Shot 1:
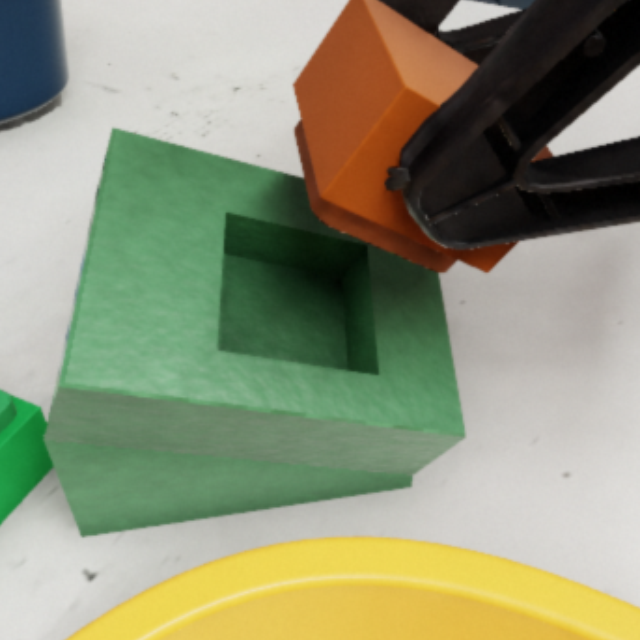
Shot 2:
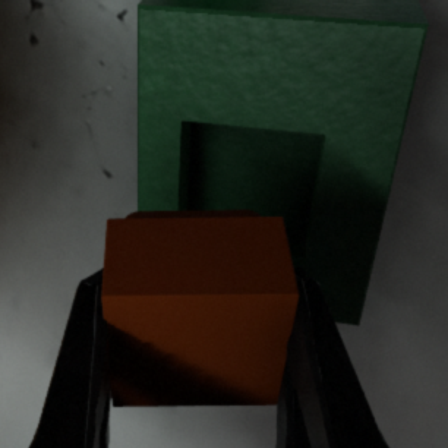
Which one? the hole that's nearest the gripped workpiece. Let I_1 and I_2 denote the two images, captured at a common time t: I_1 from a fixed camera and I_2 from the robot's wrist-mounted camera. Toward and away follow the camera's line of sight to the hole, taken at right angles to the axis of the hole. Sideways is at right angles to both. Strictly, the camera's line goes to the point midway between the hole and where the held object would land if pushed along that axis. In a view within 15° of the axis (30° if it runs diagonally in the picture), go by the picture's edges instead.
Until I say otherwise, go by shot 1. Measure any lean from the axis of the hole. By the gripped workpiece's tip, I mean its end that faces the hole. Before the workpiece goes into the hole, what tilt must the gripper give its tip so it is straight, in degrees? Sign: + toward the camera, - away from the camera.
-17°
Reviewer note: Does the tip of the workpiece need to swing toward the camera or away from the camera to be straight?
The tip needs to swing 17° away from the camera.
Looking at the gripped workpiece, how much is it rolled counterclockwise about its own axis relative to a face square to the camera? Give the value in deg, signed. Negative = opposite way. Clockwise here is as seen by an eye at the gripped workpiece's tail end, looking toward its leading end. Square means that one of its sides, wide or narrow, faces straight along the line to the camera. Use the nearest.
32
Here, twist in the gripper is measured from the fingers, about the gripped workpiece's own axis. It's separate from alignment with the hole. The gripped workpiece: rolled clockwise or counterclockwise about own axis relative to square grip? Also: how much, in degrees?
0°
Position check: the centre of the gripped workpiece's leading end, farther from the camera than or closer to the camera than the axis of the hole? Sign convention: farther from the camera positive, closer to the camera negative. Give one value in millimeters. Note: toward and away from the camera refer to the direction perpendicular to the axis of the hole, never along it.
-7.5
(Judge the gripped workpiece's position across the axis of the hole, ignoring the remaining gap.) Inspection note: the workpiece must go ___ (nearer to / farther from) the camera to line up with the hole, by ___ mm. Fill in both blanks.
Farther from, 7.5 mm
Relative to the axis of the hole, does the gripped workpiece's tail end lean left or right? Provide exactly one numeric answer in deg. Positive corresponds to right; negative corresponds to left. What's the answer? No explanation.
4
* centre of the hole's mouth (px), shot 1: (300, 291)
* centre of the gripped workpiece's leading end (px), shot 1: (368, 199)
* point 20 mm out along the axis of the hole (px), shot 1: (338, 236)
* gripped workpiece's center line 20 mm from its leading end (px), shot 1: (444, 104)
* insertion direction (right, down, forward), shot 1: [-0.43, 0.56, 0.71]
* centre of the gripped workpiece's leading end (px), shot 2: (191, 259)
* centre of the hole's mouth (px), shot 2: (245, 192)
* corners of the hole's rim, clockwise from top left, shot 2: (181, 120), (325, 134), (305, 258), (176, 241)
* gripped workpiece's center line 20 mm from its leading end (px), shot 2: (196, 337)
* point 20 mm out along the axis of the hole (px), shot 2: (235, 231)
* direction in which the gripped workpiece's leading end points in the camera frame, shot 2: [0.00, -0.71, 0.71]
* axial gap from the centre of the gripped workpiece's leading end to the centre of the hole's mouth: 38.5 mm
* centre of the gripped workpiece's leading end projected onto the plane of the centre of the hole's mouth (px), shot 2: (219, 177)
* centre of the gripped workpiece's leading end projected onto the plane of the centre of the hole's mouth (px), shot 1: (286, 317)
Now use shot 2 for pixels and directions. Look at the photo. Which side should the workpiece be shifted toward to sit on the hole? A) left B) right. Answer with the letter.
B
